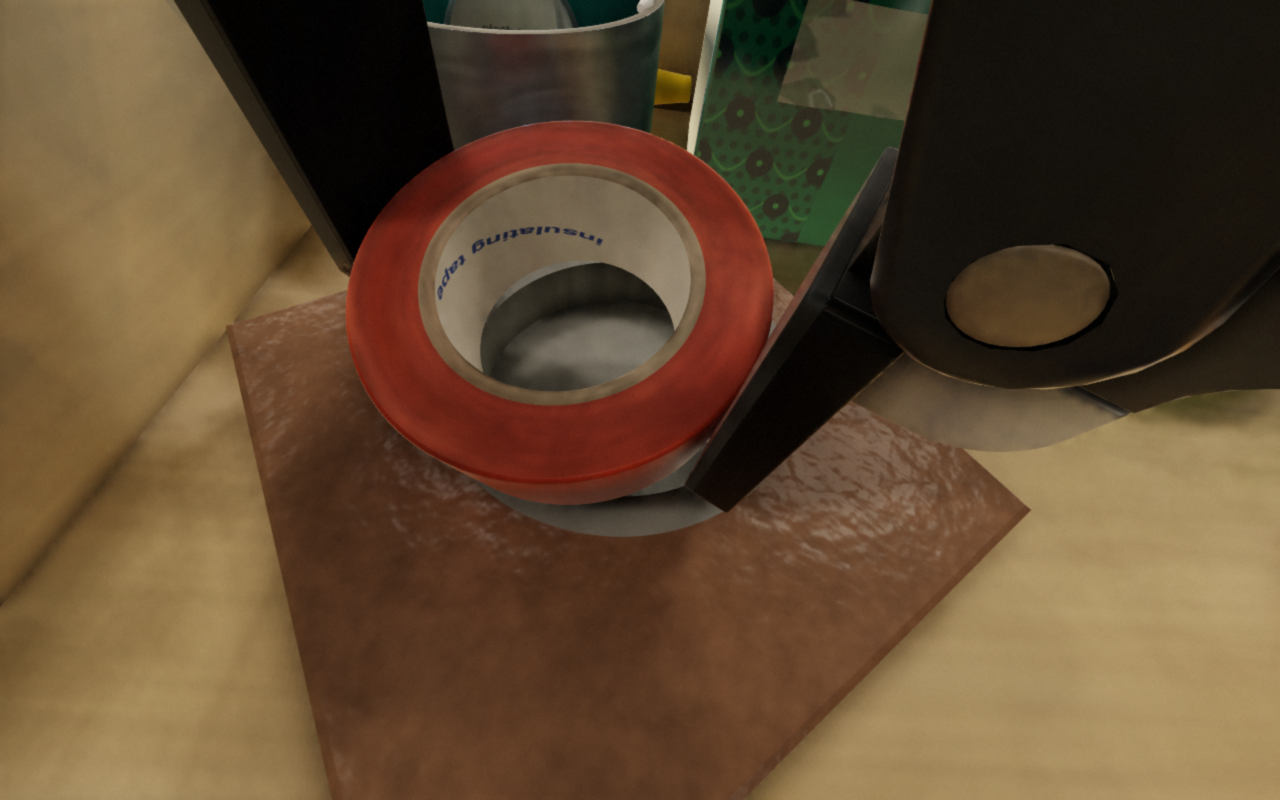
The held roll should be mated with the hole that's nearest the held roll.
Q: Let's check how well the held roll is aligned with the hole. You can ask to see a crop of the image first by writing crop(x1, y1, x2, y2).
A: crop(240, 90, 870, 720)
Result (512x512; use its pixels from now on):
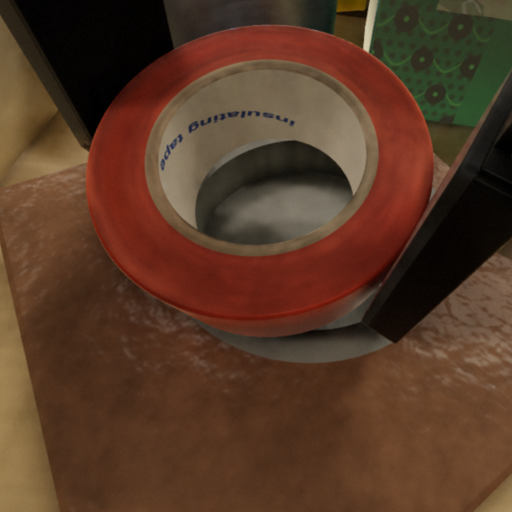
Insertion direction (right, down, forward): [-0.09, 0.55, 0.83]

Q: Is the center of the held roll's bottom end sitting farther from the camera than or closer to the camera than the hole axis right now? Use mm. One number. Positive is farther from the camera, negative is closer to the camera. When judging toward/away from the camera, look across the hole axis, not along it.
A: -3.5

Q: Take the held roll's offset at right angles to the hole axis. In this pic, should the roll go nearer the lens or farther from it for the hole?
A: Farther
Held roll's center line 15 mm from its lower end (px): [265, 162]
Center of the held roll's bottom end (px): [275, 205]
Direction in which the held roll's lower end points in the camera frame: [-0.02, 0.34, 0.94]

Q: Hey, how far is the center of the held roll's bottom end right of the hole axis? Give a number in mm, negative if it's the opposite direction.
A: -7.9

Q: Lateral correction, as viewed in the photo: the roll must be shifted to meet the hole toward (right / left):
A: Right
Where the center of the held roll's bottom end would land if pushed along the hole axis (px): [276, 228]
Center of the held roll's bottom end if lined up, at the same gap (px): [314, 194]

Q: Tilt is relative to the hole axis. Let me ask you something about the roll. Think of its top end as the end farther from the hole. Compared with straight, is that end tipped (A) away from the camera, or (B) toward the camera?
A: B
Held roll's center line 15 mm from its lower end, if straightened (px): [273, 146]

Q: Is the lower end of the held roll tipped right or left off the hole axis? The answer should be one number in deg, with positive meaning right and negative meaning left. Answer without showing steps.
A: 4

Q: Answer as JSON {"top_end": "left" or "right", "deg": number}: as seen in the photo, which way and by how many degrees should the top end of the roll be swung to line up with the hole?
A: {"top_end": "right", "deg": 4}
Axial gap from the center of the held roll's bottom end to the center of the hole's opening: 8.0 mm
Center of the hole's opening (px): [311, 218]
